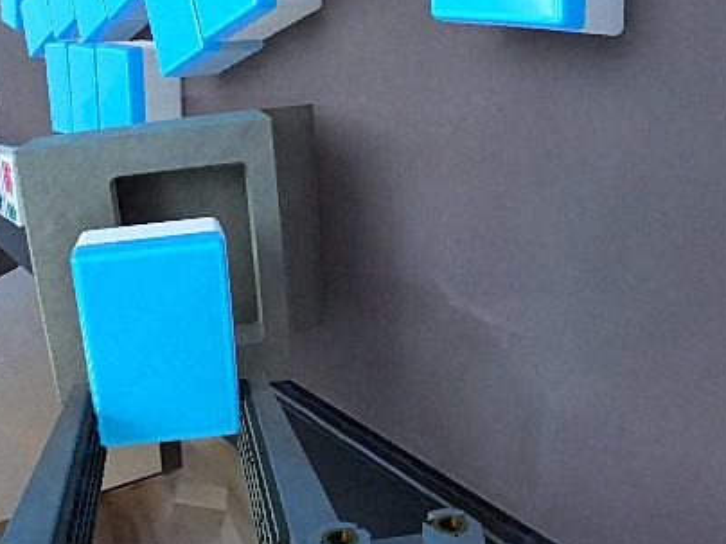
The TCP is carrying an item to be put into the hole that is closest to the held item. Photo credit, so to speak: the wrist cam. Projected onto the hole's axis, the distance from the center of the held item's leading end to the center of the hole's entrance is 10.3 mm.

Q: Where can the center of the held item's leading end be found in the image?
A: [159, 316]

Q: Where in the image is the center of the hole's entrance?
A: [189, 262]

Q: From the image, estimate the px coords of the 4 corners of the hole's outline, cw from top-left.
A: [108, 177], [248, 160], [264, 341], [135, 356]

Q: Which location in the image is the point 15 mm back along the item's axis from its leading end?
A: [159, 335]

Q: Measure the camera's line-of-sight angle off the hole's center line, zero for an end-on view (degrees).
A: 16

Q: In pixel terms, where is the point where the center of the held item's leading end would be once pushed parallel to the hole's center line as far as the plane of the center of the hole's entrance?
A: [160, 303]

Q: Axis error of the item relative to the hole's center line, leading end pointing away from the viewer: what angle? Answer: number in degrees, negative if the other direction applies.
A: 2

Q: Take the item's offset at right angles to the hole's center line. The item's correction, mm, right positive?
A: 8.2 mm

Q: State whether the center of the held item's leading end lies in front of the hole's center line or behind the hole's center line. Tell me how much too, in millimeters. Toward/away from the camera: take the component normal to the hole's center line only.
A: 12.2 mm behind

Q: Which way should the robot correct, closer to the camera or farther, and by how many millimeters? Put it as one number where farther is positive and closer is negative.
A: -12.2 mm
